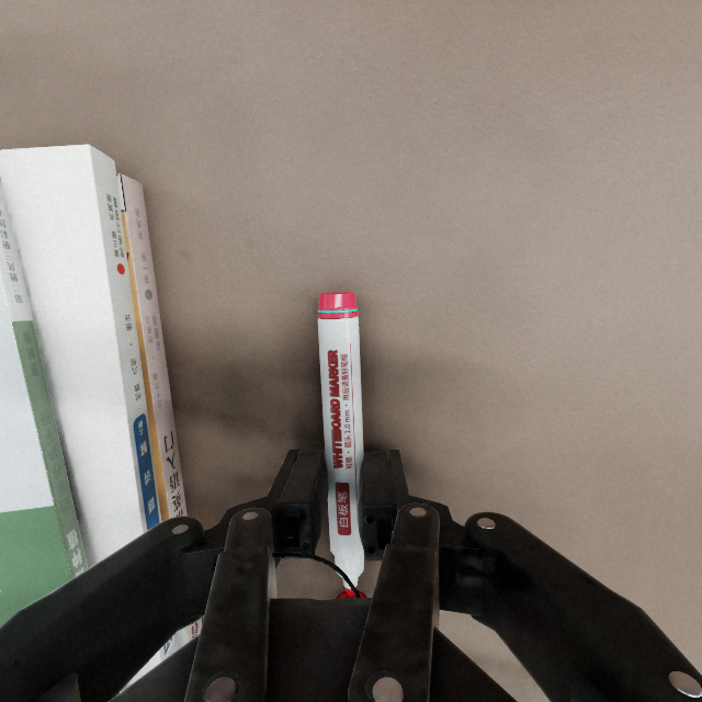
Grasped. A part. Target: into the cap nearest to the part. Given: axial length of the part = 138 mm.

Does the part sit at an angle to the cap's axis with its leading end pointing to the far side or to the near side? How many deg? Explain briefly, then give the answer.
Leading end at [351, 595]
50 mm back along its center line: [346, 494]
If it were straight, that would be at [346, 493]
The difference has a component of 0.9 px to the near side
At about 1.14 px/mm, that's 0.9 / 1.14 = 0.8 mm
Its rear end leans asin(0.8 / 50) = 1° that way, so its leading end points to the far side
Answer: 1 deg to the far side

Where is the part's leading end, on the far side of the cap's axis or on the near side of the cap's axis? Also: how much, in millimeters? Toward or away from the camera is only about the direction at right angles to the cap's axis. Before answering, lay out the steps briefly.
Leading end at [351, 595], cap at [351, 602]
Gap along the axis ≈ 2.4 mm
Pushed straight in, it lands at [351, 600]
Its miss has a component of 2.7 px to the far side
Scale that way ≈ 1.67 px/mm
Offset = 2.7 / 1.67 = 1.6 mm
Answer: 1.6 mm to the far side
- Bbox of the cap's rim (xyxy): [336, 591, 366, 614]
